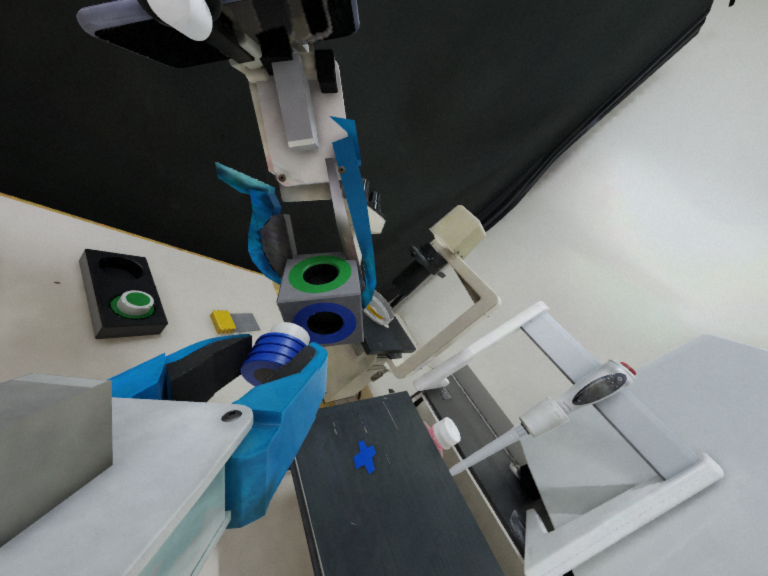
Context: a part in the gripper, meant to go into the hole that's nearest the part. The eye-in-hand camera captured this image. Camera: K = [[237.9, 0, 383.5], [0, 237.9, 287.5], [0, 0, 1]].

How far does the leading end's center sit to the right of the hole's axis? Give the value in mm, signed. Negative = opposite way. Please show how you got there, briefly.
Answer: Leading end at [290, 334], hole at [325, 324]
Gap along the axis ≈ 16.9 mm
Pushed straight in, it lands at [293, 319]
Its miss has a component of 32.6 px to the left
Scale that way ≈ 1.15 px/mm
Offset = 32.6 / 1.15 = 28.3 mm
So: -28.3
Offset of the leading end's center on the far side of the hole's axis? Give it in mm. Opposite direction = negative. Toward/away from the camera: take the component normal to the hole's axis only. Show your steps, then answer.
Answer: Leading end at [290, 334], hole at [325, 324]
Gap along the axis ≈ 16.9 mm
Pushed straight in, it lands at [293, 319]
Its miss has a component of 4.1 px nearer to the camera
Scale that way ≈ 0.74 px/mm
Offset = 4.1 / 0.74 = 5.5 mm
So: -5.5
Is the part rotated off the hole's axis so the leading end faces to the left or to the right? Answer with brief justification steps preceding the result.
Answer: Leading end at [290, 334]
30 mm back along its center line: [276, 366]
If it were straight, that would be at [285, 367]
The difference has a component of 9.7 px to the left
At about 1.47 px/mm, that's 9.7 / 1.47 = 6.6 mm
Its tail end leans asin(6.6 / 30) = 13° that way, so its leading end points to the right
So: Right
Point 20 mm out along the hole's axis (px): [324, 342]
